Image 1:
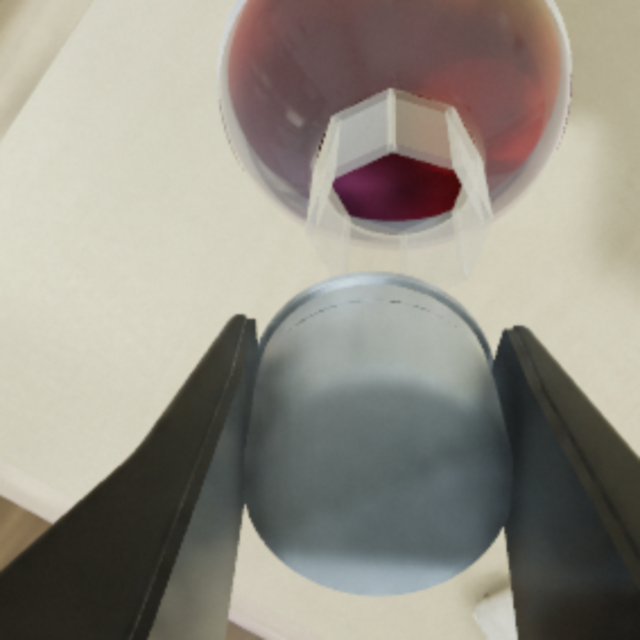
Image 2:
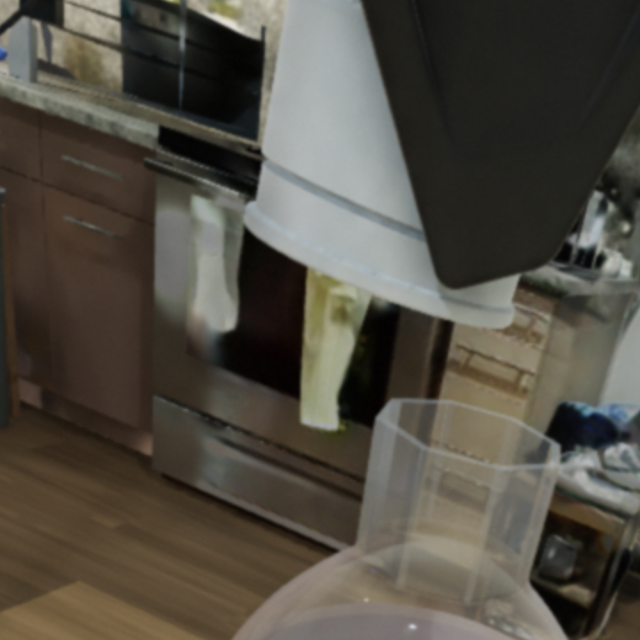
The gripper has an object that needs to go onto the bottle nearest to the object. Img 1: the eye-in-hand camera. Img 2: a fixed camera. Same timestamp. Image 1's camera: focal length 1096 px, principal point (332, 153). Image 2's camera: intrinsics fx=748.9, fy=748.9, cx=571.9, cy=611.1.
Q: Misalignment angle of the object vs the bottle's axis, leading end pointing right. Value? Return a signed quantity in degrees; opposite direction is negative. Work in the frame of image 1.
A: -1
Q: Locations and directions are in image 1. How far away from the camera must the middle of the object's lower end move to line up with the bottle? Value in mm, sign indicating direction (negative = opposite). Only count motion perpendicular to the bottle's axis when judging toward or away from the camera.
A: -14.1
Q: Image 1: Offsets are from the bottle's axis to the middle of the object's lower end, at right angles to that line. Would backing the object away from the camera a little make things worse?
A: Yes
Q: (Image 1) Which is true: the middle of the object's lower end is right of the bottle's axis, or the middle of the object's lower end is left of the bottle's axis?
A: Left
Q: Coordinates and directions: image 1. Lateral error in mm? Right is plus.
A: -3.5 mm
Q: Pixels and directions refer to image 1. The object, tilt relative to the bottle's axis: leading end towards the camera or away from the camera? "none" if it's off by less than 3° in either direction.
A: Away
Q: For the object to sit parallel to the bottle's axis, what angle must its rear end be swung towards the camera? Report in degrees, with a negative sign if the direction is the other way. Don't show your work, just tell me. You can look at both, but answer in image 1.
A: -6
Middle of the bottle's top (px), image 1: (398, 227)
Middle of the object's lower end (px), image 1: (373, 380)
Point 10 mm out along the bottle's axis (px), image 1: (399, 263)
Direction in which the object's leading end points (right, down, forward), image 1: [0.02, -0.33, 0.94]
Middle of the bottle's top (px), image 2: (474, 431)
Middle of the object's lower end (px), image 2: (385, 274)
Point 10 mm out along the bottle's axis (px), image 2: (491, 357)
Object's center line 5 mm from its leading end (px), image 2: (396, 231)
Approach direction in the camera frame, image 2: [-0.28, 0.84, 0.47]
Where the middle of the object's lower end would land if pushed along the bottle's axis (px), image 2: (365, 403)
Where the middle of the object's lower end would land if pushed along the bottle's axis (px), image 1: (373, 313)
